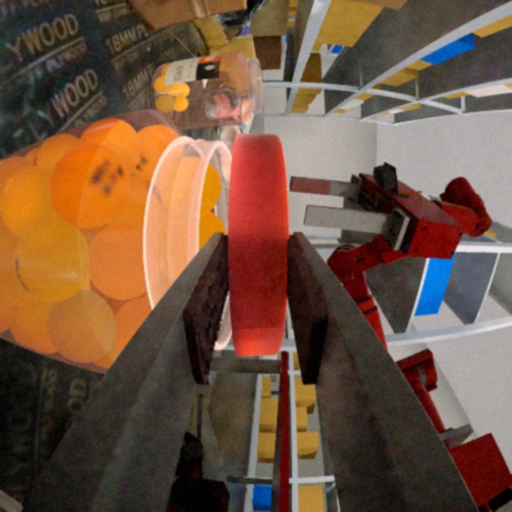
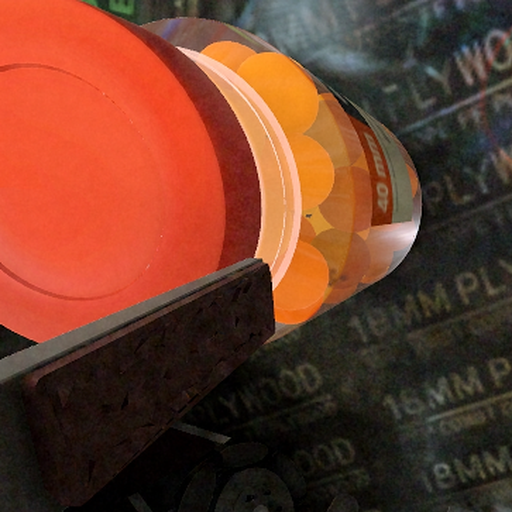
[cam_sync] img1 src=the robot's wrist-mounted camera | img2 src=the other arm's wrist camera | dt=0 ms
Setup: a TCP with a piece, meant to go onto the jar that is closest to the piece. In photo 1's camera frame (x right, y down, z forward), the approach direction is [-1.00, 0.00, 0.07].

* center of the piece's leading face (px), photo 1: [239, 244]
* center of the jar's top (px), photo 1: [227, 245]
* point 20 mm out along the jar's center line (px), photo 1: [260, 245]
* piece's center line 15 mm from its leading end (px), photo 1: [265, 244]
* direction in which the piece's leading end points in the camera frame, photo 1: [-1.00, 0.00, 0.00]
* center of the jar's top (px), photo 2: [131, 194]
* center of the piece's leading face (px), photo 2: [109, 190]
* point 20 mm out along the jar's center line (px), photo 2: [81, 192]
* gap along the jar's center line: 7.7 mm
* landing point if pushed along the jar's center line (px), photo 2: [127, 191]
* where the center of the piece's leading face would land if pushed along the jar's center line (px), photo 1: [226, 244]
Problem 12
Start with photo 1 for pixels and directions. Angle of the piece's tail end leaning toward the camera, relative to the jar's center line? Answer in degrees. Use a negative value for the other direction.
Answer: -4
